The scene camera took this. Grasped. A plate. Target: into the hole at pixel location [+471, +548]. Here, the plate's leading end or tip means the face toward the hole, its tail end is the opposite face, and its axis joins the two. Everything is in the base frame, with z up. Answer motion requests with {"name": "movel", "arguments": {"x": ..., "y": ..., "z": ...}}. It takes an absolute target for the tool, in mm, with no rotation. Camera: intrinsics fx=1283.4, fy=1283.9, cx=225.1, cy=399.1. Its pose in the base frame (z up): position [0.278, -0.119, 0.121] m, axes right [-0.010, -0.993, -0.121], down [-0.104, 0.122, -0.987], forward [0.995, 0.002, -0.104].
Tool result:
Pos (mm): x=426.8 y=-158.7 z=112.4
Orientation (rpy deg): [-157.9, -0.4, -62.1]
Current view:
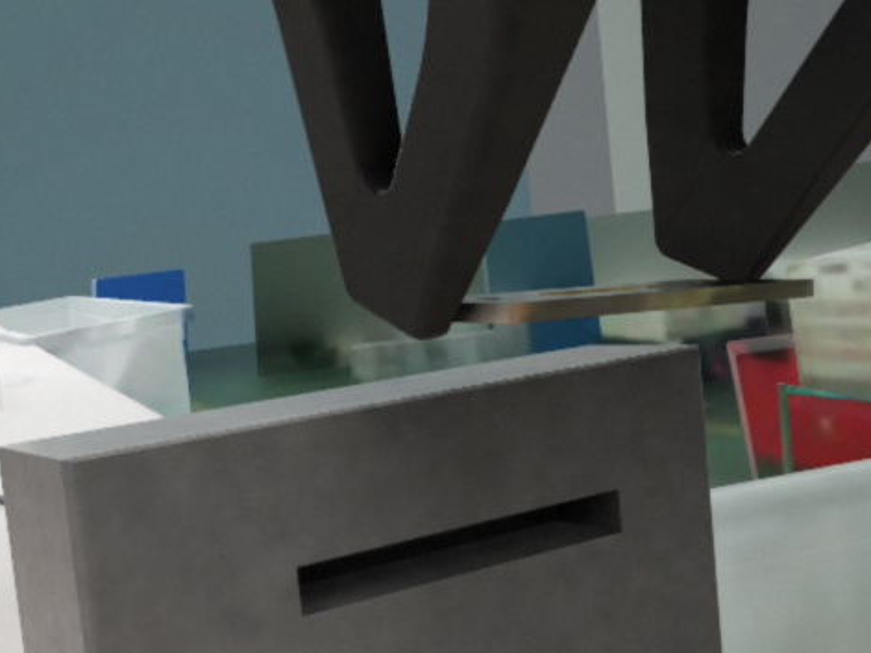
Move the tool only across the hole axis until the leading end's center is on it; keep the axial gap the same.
{"name": "movel", "arguments": {"x": 423.0, "y": -151.4, "z": 82.8}}
